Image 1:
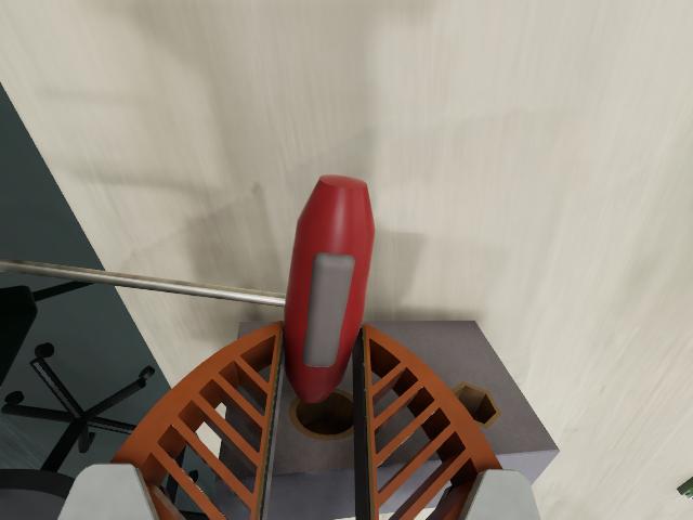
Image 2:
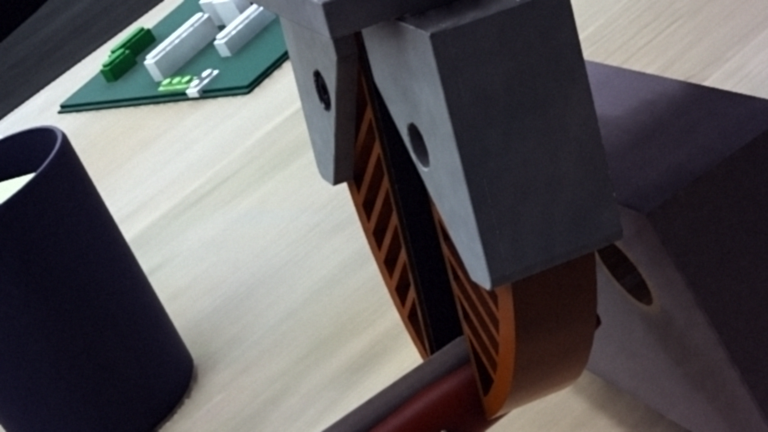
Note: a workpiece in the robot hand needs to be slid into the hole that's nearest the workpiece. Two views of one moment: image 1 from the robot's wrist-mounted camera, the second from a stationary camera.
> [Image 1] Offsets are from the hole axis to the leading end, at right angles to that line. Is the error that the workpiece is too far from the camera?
No
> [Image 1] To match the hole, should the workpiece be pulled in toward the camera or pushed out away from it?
Pushed out
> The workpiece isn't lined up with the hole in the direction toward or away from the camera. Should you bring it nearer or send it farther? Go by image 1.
Farther
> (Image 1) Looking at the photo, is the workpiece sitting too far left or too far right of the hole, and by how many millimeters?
Too far left, 7 mm
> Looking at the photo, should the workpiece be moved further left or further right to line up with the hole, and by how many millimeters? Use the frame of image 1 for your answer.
Further right, 7 mm
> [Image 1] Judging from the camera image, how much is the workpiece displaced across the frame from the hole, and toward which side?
7 mm toward the left
